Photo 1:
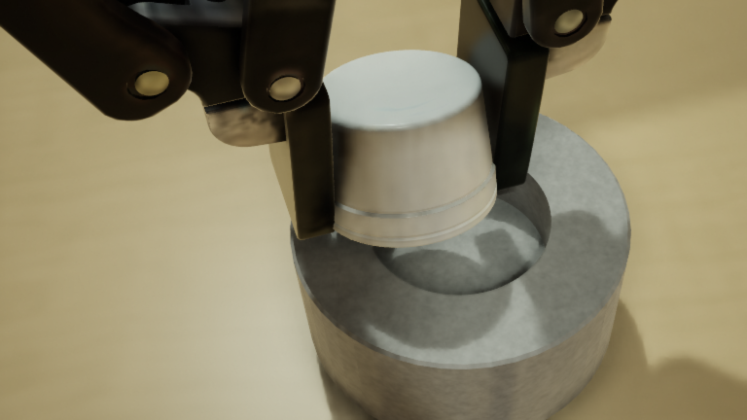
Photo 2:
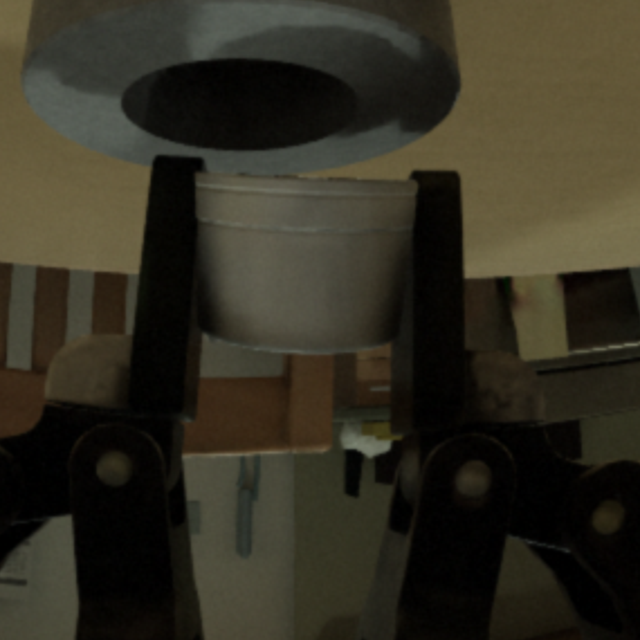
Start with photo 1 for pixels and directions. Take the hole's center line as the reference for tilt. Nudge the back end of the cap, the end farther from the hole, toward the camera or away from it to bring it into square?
Toward the camera
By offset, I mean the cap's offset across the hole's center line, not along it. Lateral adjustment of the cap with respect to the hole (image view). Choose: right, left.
Right
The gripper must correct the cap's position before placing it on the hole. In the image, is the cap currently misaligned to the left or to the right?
To the left
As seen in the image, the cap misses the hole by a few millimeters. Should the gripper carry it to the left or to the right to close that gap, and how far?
To the right, 9.3 mm
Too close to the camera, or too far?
Too close.
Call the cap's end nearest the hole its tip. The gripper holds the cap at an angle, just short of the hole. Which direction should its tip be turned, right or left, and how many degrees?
Left, 2.2 degrees
